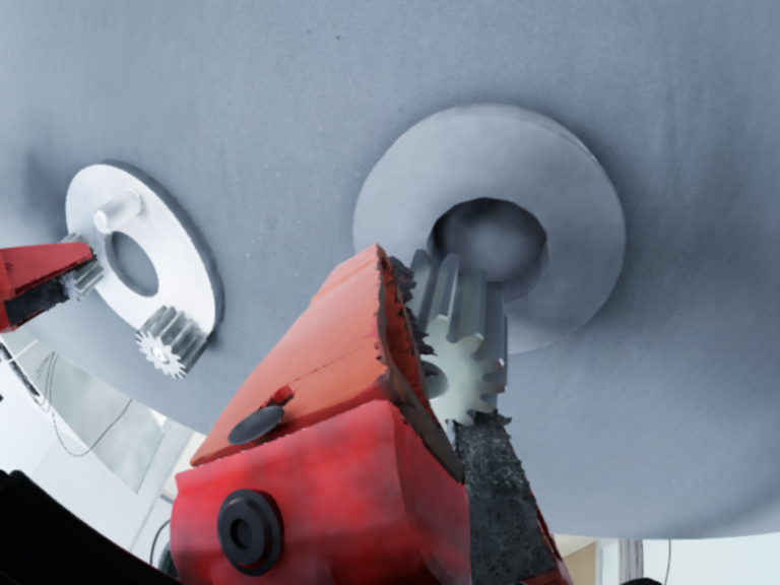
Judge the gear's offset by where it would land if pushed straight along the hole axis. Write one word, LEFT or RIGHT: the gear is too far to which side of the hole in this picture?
LEFT
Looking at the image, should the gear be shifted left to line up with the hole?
No
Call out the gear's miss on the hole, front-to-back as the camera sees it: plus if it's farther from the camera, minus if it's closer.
+1.2 mm
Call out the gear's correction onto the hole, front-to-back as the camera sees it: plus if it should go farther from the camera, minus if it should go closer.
-1.2 mm
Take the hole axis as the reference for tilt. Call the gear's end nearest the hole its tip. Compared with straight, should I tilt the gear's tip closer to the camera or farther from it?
Closer to the camera.
